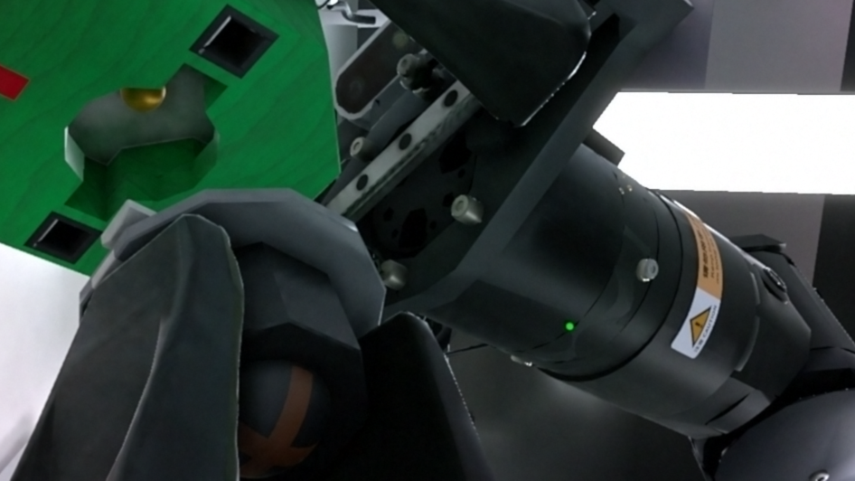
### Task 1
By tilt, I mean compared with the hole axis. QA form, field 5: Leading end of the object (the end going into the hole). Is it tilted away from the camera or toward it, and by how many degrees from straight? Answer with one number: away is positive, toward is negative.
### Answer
14°
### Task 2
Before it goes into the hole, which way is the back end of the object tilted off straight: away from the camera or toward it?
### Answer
The back end is tilted 14° toward the camera.
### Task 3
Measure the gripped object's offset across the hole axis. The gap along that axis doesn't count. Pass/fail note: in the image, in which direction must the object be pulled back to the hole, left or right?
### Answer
Left
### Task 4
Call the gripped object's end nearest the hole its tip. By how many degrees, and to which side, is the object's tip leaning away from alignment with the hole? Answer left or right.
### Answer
6 degrees, left
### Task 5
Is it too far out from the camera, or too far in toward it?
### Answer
Too far in toward the camera, 3 mm.
